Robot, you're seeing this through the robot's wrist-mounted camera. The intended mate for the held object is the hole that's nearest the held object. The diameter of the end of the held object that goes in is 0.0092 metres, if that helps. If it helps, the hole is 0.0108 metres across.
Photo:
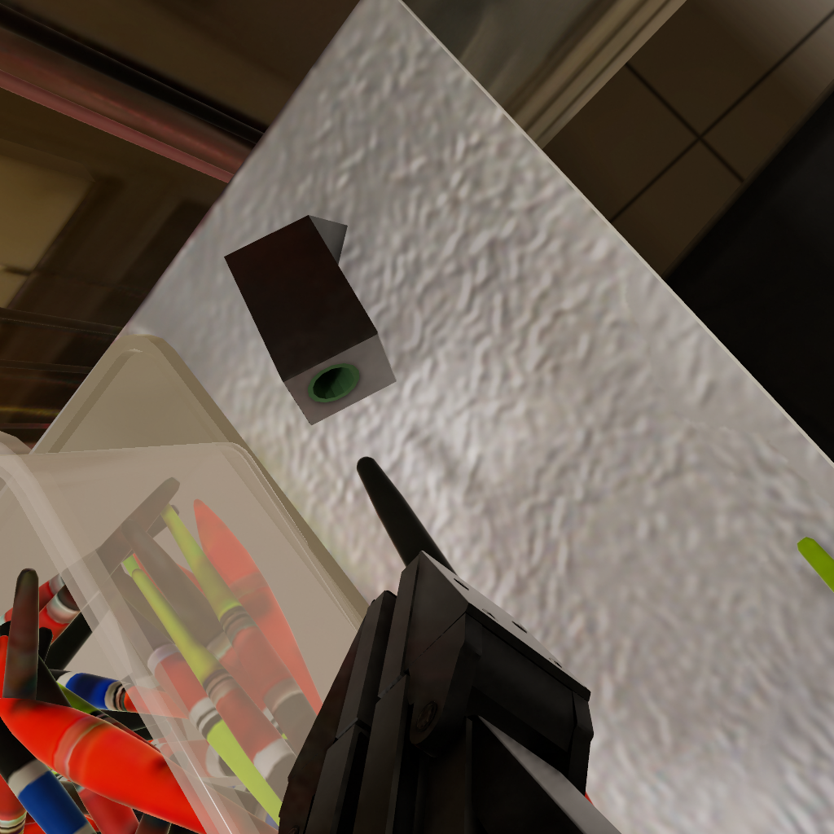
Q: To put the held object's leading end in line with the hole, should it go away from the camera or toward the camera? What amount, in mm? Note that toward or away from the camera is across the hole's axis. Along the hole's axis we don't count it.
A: Toward, 20 mm
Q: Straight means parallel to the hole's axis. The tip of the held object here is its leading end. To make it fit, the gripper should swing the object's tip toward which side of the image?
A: Right
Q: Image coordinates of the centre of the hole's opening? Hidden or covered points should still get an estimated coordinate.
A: x=333, y=383
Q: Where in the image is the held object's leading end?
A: x=363, y=460
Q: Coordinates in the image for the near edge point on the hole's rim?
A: x=327, y=370
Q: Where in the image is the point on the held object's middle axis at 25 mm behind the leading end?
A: x=410, y=538
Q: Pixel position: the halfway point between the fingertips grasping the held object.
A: x=442, y=620
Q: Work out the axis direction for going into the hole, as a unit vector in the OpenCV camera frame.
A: [-0.43, -0.74, 0.52]
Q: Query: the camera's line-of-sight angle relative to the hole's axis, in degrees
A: 53.1°
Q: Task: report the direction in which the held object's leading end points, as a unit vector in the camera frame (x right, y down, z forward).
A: [-0.49, -0.70, 0.52]
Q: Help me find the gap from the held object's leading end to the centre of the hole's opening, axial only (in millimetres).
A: 11 mm
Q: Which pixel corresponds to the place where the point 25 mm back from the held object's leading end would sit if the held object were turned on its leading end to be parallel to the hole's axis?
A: x=404, y=542
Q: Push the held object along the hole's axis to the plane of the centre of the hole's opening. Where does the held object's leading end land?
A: x=346, y=427
